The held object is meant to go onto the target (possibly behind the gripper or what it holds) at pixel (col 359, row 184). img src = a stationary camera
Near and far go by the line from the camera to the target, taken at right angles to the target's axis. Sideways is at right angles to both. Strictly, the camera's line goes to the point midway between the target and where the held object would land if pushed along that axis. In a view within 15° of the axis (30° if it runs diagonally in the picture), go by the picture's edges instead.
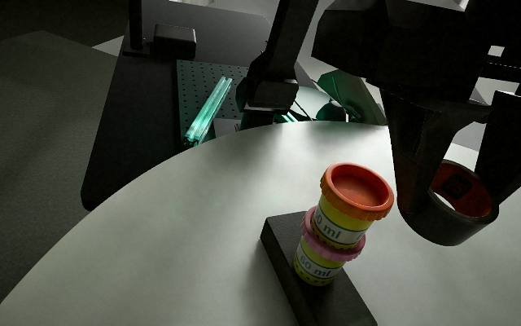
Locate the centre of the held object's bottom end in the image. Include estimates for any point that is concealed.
[431, 212]

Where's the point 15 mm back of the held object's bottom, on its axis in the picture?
[446, 198]

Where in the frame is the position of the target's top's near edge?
[344, 201]

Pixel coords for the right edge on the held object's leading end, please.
[467, 237]

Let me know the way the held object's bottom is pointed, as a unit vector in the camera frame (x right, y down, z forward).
[-0.20, 0.65, 0.73]

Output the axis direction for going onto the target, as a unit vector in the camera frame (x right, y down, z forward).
[-0.20, 0.76, 0.61]

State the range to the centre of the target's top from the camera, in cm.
22.8 cm

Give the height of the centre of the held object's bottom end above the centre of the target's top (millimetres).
8.2

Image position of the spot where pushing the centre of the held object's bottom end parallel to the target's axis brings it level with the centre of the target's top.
[424, 221]

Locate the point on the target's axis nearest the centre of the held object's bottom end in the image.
[364, 175]

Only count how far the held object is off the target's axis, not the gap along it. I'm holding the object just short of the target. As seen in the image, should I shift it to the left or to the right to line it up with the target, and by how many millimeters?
To the left, 45.6 mm

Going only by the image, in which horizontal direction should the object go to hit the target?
Leftward

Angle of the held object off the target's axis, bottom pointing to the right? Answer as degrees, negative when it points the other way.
-6

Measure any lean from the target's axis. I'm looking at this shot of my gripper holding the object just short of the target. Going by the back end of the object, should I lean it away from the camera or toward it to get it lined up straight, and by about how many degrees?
Away from the camera, 7°
